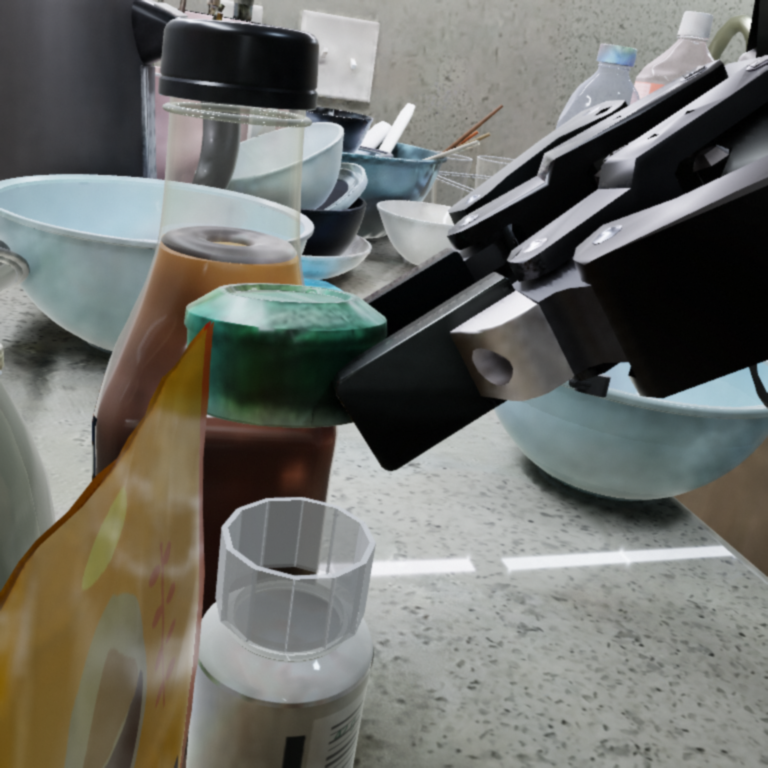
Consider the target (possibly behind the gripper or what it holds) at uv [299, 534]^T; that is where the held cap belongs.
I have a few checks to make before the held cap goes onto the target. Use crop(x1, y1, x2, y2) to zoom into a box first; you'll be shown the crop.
crop(90, 250, 510, 670)
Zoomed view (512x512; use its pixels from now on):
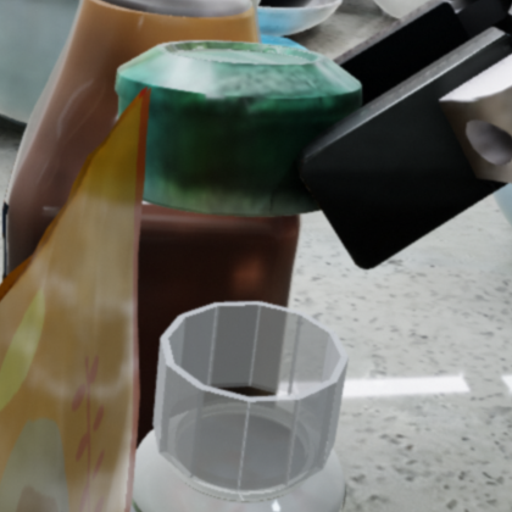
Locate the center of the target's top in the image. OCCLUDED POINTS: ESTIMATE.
[255, 347]
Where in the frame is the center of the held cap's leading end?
[235, 186]
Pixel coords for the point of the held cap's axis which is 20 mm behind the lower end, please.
[240, 69]
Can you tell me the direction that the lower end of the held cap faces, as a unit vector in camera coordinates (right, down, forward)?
[-0.07, 0.97, 0.24]
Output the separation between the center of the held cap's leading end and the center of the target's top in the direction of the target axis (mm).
30.1 mm
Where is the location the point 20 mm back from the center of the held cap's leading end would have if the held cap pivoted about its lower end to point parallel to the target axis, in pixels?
[247, 73]
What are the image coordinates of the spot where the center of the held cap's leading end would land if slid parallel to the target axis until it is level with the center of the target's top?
[218, 339]
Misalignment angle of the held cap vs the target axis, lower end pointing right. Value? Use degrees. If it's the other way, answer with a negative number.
3.7
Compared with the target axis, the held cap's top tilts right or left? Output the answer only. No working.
left
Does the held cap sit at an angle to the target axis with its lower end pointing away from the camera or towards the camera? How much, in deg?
towards, 7.4 degrees
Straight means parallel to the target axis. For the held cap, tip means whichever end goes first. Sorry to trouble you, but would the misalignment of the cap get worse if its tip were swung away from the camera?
No
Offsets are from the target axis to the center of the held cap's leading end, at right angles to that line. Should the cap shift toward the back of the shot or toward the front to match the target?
Toward the front
